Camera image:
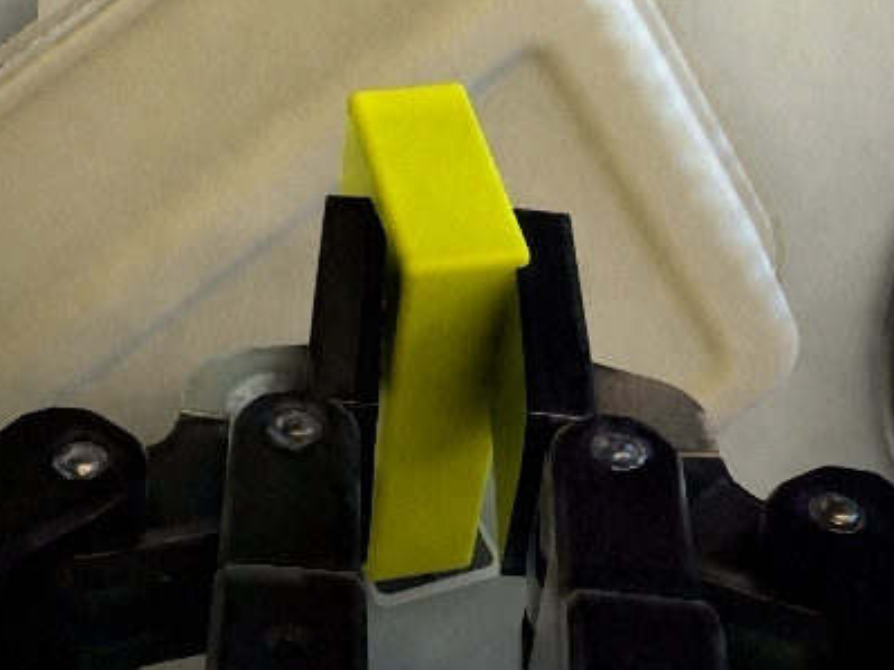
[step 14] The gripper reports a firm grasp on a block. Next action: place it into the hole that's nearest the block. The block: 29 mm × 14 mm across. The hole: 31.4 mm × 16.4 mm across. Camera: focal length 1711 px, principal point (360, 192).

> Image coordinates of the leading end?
(393, 486)
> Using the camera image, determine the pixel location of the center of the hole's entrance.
(393, 489)
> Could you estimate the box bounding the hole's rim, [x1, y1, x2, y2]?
[297, 393, 497, 597]
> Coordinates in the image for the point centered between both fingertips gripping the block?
(437, 275)
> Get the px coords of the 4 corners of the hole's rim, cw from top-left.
(297, 419), (405, 393), (497, 564), (380, 597)
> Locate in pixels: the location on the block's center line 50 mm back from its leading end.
(428, 221)
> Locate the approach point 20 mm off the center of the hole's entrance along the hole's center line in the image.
(406, 388)
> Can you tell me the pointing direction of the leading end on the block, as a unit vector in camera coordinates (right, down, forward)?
[-0.07, 0.72, 0.69]
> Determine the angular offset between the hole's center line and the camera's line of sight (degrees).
40°
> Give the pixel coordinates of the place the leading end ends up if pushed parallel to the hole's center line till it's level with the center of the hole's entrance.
(392, 497)
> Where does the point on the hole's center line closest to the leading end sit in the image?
(395, 478)
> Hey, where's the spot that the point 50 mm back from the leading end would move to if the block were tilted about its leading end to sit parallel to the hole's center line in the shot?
(428, 204)
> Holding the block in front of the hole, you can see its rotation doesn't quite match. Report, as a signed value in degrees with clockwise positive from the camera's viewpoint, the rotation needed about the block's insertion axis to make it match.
-9 degrees
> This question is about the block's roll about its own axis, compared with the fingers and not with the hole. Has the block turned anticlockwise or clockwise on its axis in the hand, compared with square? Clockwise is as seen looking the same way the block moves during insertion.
Anticlockwise
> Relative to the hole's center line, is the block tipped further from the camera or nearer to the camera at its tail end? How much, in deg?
Nearer, 3°
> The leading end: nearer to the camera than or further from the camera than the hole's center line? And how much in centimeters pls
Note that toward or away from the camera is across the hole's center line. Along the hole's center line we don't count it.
Nearer, 0.2 cm
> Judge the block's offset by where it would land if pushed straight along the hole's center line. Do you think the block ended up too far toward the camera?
Yes
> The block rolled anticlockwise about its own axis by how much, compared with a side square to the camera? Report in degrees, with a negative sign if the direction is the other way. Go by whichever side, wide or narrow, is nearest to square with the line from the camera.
19
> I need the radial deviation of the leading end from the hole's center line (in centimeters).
0.2 cm
